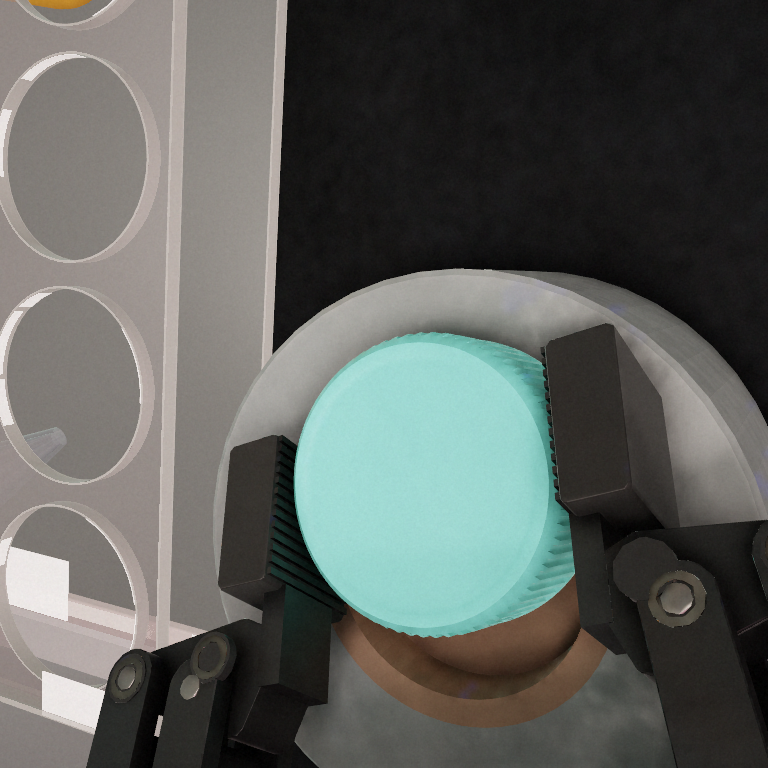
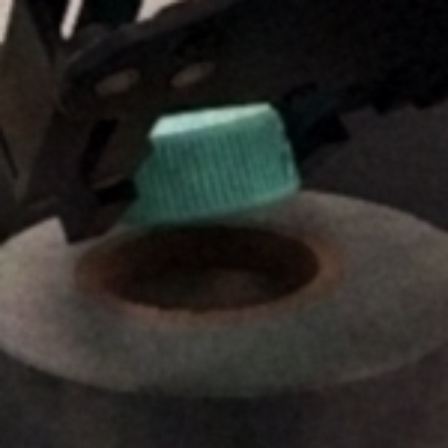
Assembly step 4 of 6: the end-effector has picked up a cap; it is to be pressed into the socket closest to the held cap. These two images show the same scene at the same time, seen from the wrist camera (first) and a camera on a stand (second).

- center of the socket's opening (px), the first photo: (455, 569)
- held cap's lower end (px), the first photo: (464, 480)
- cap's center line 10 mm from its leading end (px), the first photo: (428, 482)
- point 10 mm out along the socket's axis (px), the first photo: (424, 592)
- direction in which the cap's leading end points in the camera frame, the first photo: [0.48, 0.07, 0.87]
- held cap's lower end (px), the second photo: (198, 200)
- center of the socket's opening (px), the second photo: (203, 263)
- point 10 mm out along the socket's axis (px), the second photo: (194, 203)
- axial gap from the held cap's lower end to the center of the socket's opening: 5.9 mm
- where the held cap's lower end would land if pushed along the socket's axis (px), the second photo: (203, 232)
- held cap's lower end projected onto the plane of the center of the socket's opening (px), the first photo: (480, 471)
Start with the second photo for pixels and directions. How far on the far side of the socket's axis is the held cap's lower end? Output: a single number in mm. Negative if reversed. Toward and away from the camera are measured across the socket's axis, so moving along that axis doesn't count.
13.6
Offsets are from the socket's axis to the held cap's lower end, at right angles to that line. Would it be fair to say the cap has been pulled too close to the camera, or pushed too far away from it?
pushed
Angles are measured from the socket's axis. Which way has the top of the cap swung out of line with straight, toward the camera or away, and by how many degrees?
Away from the camera, 9°
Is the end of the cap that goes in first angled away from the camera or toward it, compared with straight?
toward
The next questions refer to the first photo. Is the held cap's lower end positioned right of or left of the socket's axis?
right
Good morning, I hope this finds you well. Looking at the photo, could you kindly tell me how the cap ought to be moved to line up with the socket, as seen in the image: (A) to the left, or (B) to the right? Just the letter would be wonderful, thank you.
A
